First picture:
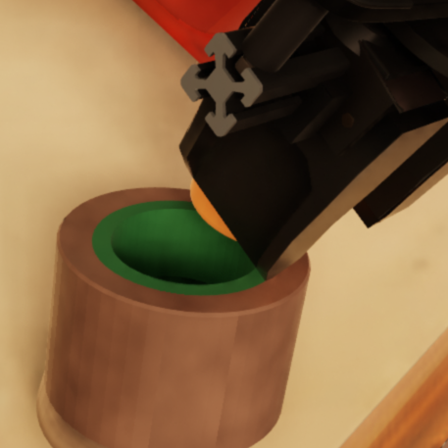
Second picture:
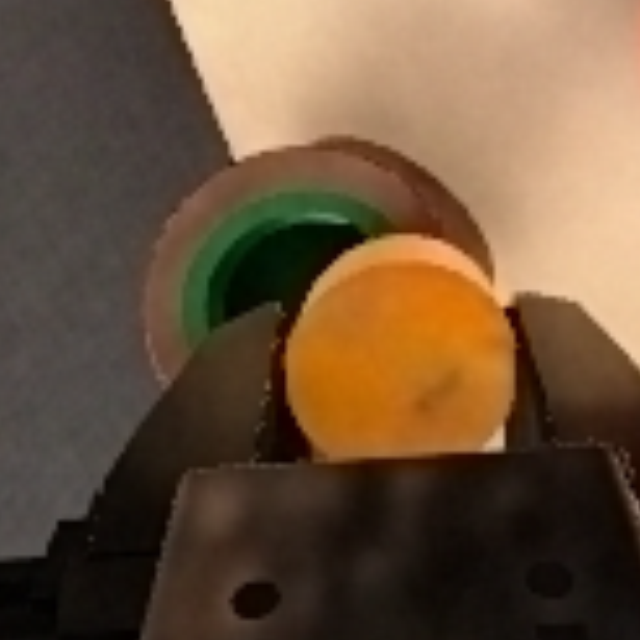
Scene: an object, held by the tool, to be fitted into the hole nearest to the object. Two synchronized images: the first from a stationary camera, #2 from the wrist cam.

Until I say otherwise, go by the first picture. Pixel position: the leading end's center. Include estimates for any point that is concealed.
[255, 208]
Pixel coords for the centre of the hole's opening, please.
[185, 244]
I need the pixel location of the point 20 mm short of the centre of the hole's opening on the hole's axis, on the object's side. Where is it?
[200, 144]
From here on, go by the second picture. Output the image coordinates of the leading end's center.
[401, 326]
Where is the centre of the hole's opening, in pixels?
[303, 303]
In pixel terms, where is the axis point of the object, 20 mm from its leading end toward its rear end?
[401, 362]
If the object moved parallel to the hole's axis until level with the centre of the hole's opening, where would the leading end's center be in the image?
[401, 325]
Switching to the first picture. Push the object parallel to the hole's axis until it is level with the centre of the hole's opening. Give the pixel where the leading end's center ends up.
[251, 232]
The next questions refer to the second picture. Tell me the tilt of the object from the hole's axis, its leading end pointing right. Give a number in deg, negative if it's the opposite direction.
-1
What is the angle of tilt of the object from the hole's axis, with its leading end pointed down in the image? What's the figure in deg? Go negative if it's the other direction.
-11
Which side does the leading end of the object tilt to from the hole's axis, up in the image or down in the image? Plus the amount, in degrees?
Up, 11 degrees
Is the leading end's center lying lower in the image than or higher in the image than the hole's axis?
Lower
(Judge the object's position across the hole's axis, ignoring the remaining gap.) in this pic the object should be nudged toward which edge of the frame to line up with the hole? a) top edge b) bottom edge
a
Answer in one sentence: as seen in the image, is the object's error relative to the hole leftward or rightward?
Its error is rightward.
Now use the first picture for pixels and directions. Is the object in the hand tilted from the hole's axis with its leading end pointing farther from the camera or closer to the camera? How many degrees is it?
Farther, 7 degrees
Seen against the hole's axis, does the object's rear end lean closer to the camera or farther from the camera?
Closer
